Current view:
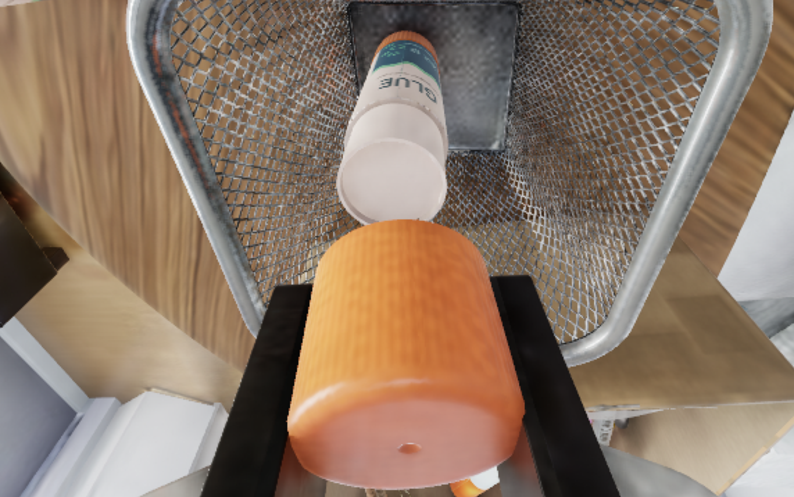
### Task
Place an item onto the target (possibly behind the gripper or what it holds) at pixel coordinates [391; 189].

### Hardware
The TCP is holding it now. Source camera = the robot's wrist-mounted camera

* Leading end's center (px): (402, 285)
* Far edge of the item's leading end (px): (396, 336)
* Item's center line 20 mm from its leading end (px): (407, 409)
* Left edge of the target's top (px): (335, 184)
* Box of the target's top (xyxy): [337, 137, 446, 231]
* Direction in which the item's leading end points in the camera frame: [-0.06, -0.61, 0.79]
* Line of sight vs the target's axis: 32°
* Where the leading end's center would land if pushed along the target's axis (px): (406, 196)
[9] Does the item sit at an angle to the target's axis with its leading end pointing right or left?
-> Left
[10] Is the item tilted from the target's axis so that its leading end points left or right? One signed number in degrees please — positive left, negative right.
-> +4
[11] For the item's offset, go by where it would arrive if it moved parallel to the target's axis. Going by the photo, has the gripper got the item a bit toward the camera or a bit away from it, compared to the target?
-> A bit away from the camera, 2 mm.
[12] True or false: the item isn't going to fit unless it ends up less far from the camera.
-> True
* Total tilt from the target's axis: 4°
